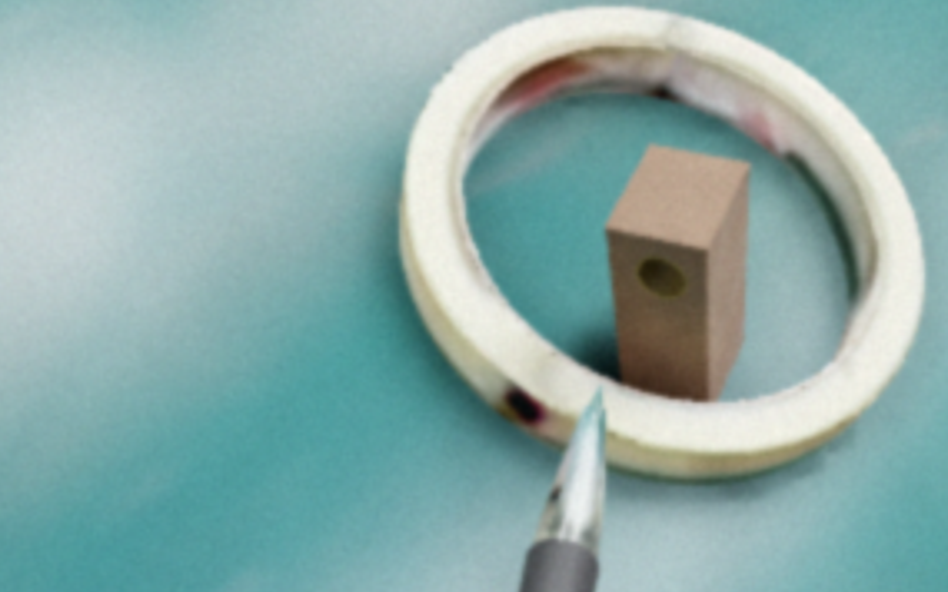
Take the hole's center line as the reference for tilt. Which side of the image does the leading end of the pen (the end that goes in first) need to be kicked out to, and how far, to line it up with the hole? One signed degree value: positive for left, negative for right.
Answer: -13°

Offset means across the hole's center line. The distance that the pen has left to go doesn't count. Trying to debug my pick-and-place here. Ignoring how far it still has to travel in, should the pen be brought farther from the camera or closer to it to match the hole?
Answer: Farther
